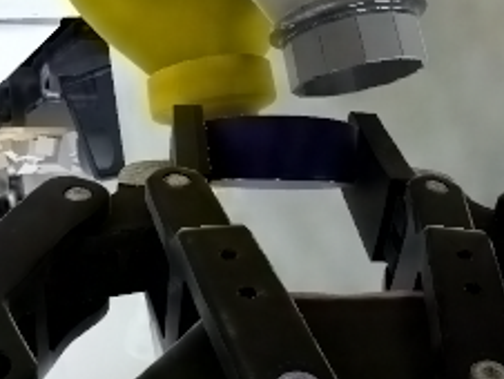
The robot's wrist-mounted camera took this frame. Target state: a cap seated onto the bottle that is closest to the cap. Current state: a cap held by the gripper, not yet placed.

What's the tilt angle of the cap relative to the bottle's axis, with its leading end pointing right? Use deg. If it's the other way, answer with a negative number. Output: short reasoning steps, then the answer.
Leading end at (276, 128)
10 mm back along its center line: (276, 168)
If it were straight, that would be at (284, 167)
The difference has a component of 8.0 px left
At about 4.03 px/mm, that's 8.0 / 4.03 = 2.0 mm
Its tail end leans asin(2.0 / 10) = 12° that way, so its leading end points right
Answer: 12
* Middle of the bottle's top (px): (360, 79)
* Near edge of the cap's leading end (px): (267, 114)
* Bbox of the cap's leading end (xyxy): [196, 114, 357, 138]
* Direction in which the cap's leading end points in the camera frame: [0.04, -0.98, 0.19]
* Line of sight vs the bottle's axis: 78 deg
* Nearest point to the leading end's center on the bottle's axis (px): (366, 105)
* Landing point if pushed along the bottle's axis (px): (271, 102)
